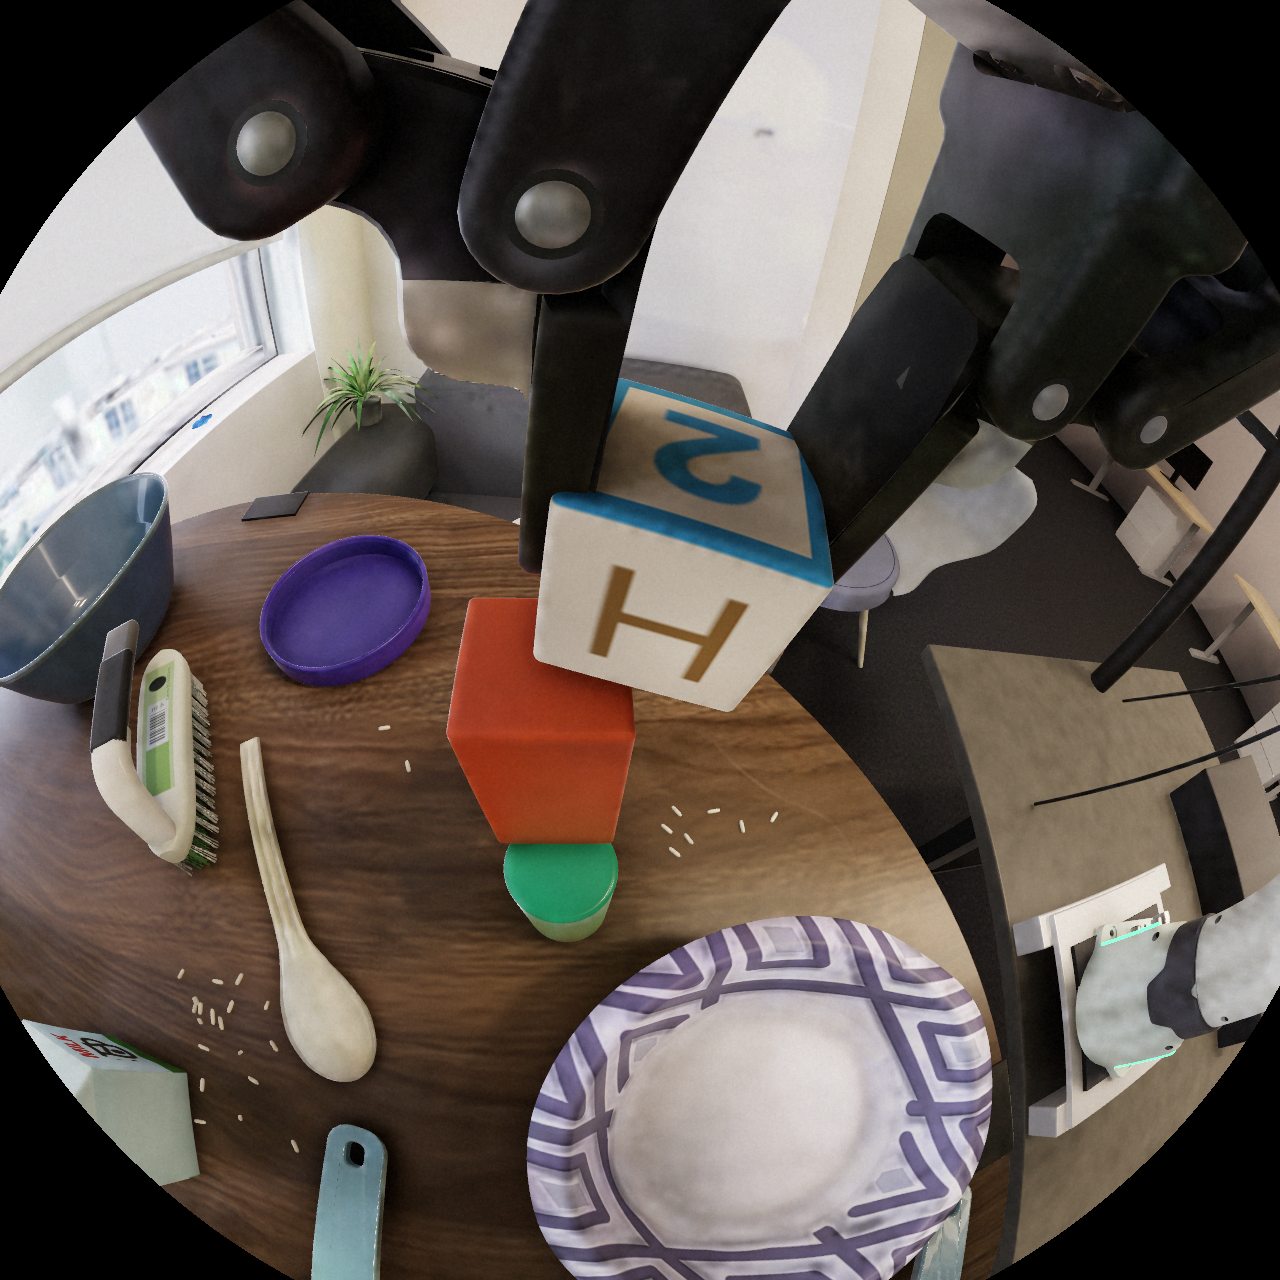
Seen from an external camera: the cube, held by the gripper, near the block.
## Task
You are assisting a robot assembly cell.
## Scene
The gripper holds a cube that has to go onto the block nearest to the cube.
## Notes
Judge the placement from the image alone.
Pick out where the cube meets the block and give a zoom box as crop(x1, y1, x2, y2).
crop(480, 310, 1040, 870)
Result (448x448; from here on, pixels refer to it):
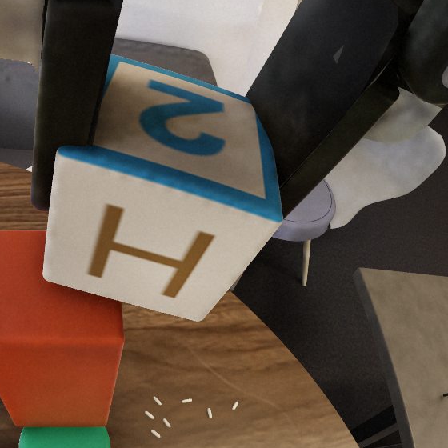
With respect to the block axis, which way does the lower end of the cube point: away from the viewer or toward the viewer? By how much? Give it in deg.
Away, 5°
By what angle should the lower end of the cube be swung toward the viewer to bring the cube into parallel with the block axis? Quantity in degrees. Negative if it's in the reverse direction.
5
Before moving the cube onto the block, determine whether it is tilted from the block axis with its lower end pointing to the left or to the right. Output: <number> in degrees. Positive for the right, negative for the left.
-7
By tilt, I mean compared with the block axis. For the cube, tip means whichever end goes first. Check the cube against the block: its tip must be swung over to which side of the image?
Right
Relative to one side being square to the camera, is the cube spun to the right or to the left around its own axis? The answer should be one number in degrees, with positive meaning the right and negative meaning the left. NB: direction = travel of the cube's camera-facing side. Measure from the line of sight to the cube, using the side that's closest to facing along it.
8
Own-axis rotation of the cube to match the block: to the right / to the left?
Right
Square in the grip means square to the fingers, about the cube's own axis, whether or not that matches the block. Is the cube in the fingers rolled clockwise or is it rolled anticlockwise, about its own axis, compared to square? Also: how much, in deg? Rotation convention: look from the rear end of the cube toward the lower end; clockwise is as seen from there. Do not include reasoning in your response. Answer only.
Clockwise, 13°
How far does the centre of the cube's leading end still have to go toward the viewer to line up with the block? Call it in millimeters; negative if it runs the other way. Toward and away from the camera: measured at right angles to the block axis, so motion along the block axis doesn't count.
5.0
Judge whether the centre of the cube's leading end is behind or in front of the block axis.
Behind
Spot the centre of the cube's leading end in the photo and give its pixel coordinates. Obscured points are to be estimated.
[135, 240]
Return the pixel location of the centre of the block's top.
[50, 279]
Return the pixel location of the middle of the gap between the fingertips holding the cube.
[154, 178]
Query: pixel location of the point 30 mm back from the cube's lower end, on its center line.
[183, 120]
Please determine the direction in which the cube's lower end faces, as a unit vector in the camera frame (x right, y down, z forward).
[-0.22, 0.55, 0.80]
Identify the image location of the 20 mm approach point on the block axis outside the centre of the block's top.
[45, 208]
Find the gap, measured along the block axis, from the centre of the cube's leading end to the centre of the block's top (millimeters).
8.0 mm
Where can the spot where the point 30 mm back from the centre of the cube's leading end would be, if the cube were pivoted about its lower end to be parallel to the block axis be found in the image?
[159, 108]
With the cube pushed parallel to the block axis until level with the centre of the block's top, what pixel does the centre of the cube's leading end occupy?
[131, 265]
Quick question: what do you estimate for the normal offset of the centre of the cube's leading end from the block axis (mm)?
17.8 mm
